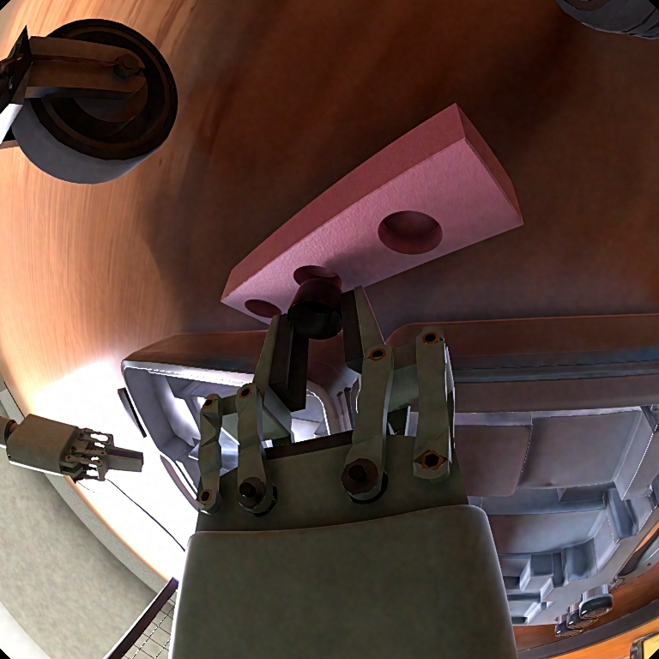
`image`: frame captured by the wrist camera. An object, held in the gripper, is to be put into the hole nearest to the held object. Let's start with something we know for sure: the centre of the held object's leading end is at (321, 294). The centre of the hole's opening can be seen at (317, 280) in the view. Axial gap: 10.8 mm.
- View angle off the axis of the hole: 58.3°
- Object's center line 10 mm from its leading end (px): (317, 308)
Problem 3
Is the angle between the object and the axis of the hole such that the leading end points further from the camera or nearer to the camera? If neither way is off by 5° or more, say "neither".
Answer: Further
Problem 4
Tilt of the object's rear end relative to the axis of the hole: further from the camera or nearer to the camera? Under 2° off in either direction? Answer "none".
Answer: Nearer
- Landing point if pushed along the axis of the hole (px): (325, 278)
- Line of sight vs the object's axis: 44.5°
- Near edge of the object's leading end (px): (325, 277)
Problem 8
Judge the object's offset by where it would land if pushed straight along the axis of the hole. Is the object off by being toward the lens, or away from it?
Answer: Toward the lens, 3.7 mm.
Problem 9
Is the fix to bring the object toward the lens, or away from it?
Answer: Away from the lens, 3.7 mm.
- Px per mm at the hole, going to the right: 1.8
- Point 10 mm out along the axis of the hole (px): (314, 295)
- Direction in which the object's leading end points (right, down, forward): [0.16, -0.75, 0.64]
